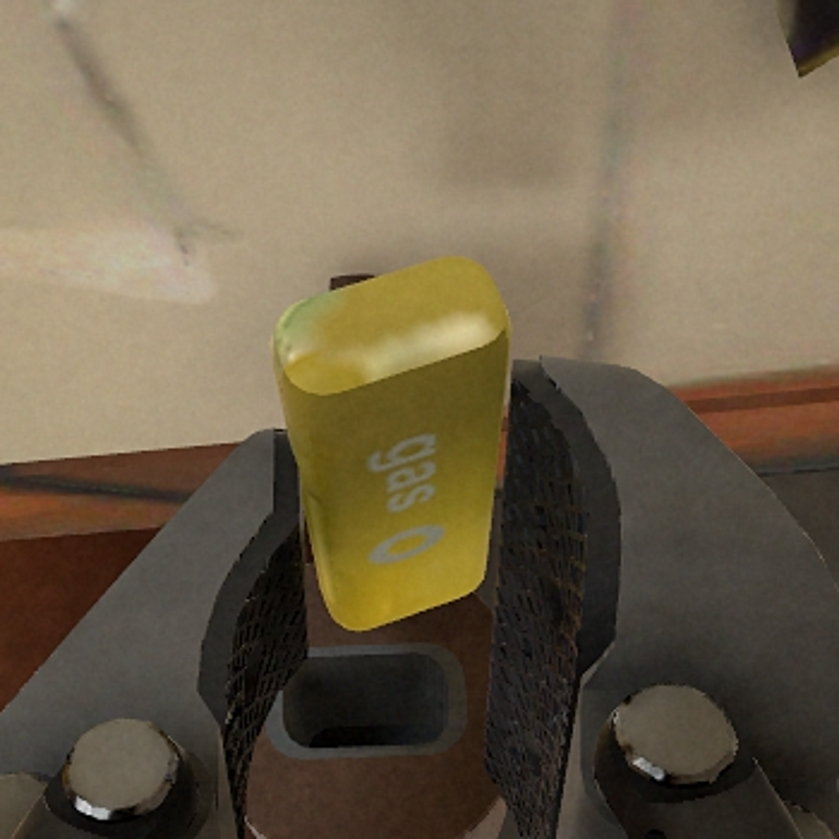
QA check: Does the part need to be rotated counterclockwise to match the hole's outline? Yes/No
No
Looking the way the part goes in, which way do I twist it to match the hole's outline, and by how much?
Clockwise, 18°
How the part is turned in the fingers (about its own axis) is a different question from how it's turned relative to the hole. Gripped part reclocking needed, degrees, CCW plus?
-21°
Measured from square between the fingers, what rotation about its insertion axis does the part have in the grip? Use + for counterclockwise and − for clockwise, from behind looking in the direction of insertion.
21°
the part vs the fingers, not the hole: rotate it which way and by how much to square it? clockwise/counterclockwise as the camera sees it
clockwise, 21°
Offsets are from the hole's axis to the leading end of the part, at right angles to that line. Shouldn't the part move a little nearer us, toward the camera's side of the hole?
Yes
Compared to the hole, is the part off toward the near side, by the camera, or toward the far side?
Toward the far side, 11.1 mm.
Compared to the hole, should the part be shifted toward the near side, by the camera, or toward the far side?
Toward the near side, 11.1 mm.
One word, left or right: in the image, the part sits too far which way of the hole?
right
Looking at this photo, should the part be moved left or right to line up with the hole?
It should be moved left.
